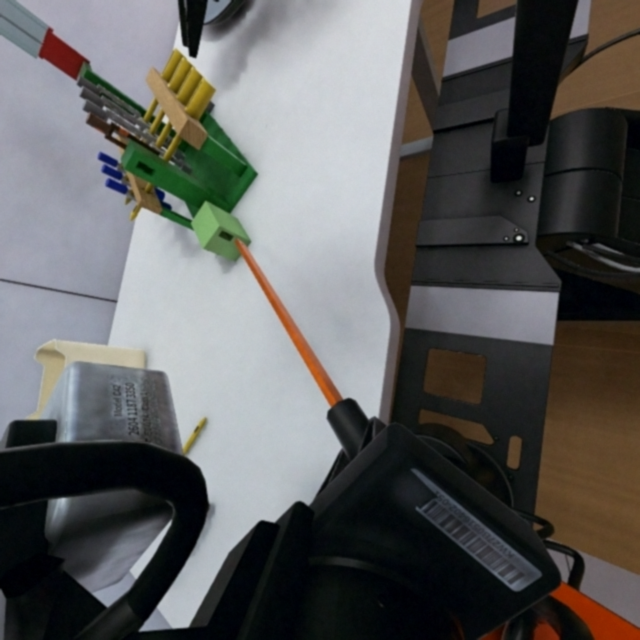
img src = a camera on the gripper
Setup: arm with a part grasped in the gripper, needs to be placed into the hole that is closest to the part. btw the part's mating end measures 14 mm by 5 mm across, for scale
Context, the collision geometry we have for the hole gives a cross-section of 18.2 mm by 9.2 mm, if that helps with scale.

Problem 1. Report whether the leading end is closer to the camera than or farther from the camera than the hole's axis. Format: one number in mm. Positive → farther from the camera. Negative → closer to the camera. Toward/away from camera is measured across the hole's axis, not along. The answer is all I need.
-0.7
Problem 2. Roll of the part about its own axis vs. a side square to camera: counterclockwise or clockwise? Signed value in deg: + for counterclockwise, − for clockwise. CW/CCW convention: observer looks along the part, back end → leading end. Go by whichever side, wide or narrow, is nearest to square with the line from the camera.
20.9
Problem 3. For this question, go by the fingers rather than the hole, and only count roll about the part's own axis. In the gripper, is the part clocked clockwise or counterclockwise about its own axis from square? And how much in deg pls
8.7° clockwise
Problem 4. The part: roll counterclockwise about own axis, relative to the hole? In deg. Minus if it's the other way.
-7.6
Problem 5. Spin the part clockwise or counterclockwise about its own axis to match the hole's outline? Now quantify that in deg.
7.6° counterclockwise
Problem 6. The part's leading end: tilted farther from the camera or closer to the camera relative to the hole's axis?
farther
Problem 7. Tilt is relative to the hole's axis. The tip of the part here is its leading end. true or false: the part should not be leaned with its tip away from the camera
true
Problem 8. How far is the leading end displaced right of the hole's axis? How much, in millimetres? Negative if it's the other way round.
10.2
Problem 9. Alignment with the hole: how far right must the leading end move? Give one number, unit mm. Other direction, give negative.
-10.2
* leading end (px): (237, 239)
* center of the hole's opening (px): (226, 236)
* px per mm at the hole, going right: 0.8
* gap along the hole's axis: 14.7 mm
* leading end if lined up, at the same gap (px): (230, 243)
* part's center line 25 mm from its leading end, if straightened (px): (244, 251)
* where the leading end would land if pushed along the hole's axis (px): (233, 232)
